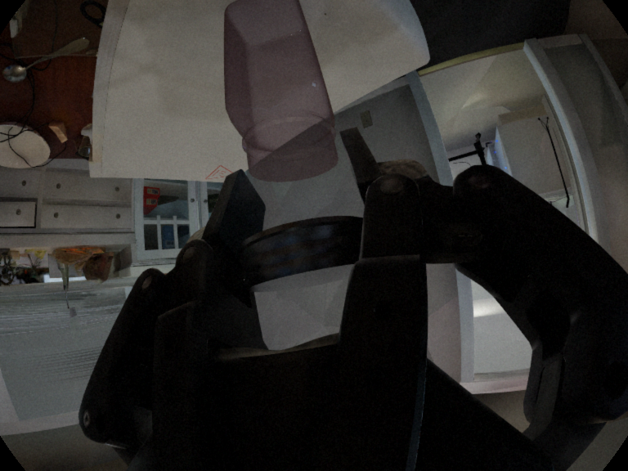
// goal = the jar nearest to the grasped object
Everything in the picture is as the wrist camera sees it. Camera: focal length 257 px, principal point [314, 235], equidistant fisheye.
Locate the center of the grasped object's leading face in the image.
[306, 242]
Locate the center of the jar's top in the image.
[294, 166]
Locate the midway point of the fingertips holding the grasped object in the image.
[299, 170]
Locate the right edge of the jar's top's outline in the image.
[339, 161]
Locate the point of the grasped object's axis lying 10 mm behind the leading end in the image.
[312, 274]
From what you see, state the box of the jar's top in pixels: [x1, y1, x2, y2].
[248, 146, 338, 181]
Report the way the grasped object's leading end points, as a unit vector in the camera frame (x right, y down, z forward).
[-0.19, -0.94, 0.27]
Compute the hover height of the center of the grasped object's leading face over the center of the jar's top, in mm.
32.8 mm
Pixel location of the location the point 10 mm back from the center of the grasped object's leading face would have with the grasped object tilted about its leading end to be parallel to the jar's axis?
[310, 274]
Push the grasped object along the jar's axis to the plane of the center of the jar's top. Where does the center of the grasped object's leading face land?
[292, 147]
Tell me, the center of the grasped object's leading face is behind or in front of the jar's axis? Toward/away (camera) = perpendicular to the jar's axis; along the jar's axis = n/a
In front
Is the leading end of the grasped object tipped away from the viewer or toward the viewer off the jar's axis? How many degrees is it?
Away, 10°
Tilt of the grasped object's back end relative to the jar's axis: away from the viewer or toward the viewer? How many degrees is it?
Toward, 10°
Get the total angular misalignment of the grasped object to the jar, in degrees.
11°
